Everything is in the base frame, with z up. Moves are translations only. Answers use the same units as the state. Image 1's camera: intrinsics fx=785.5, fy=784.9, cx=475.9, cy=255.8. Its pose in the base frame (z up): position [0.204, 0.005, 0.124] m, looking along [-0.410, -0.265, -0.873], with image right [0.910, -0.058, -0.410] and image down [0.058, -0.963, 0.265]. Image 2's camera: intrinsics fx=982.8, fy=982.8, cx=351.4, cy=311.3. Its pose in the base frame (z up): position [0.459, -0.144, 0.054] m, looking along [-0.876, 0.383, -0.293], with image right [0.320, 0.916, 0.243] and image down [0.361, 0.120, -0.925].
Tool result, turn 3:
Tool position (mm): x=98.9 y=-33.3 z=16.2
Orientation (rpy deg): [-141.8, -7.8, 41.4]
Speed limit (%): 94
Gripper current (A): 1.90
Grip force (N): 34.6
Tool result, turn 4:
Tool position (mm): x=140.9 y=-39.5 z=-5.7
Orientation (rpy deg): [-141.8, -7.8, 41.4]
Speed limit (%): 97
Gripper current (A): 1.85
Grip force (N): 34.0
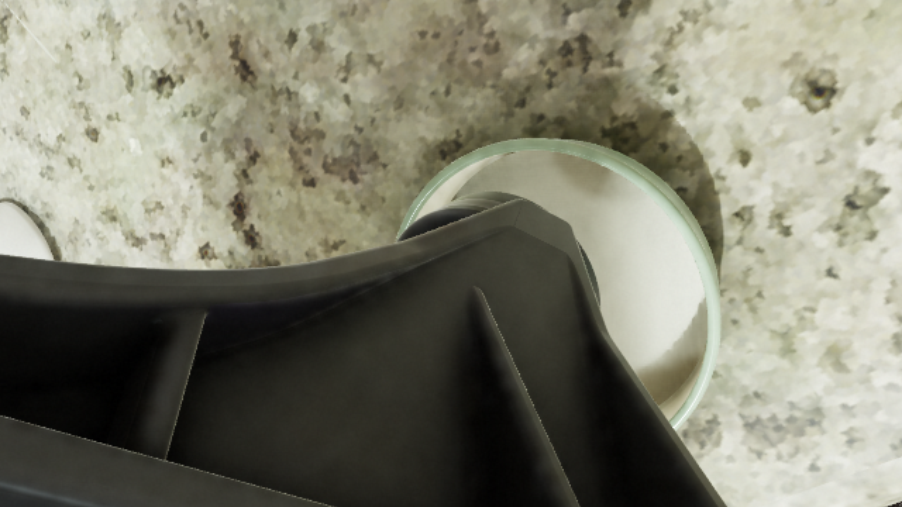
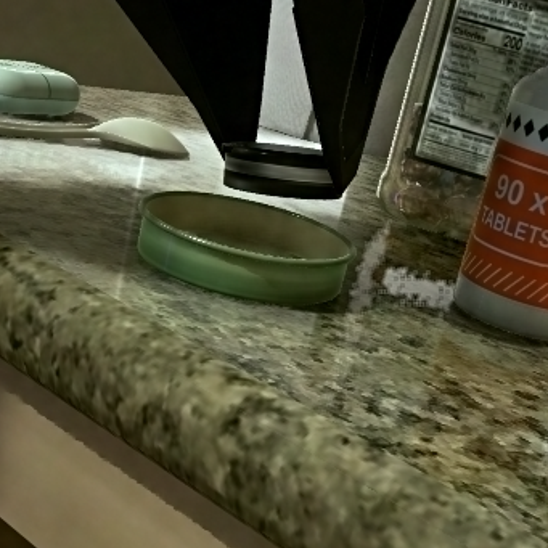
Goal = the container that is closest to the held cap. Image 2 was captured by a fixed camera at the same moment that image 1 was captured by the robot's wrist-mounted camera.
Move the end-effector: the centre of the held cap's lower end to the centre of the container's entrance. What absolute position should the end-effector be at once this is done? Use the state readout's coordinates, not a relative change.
x=142.9 y=-48.7 z=-18.2
